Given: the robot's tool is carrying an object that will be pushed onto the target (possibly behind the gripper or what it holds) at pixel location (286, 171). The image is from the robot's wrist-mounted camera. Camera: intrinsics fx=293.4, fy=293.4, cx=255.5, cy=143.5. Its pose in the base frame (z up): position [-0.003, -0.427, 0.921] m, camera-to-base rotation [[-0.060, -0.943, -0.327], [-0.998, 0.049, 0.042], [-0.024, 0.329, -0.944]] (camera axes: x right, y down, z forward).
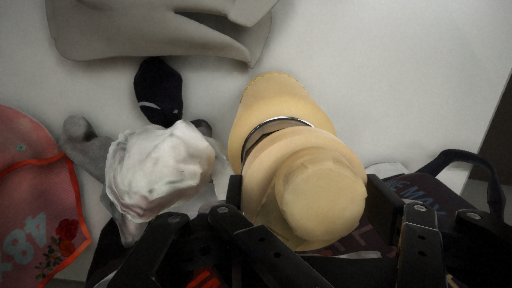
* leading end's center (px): [298, 181]
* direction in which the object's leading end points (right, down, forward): [-0.05, -0.29, 0.95]
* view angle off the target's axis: 25°
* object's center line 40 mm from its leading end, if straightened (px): [307, 219]
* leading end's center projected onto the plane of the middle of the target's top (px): [294, 164]

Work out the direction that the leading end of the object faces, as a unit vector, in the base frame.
[-0.03, 0.07, -1.00]

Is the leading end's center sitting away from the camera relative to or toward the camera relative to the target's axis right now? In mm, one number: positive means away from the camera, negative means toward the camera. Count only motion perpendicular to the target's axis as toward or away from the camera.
-4.0

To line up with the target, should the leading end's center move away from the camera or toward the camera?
away

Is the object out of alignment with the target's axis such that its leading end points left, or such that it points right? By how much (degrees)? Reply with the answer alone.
left, 4°

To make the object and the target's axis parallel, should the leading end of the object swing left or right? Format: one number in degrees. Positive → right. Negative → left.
4

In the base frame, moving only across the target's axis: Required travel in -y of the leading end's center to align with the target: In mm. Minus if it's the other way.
-5.3

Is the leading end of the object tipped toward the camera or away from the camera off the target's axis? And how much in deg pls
away, 1°

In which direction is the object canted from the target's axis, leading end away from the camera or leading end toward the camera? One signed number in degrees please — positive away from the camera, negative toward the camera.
1

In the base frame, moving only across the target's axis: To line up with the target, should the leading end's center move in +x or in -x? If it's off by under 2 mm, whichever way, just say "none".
-x

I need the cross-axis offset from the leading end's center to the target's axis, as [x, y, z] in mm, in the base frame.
[-4.9, 5.3, 0.0]

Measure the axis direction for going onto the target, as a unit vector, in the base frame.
[0.00, 0.00, -1.00]
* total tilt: 5°
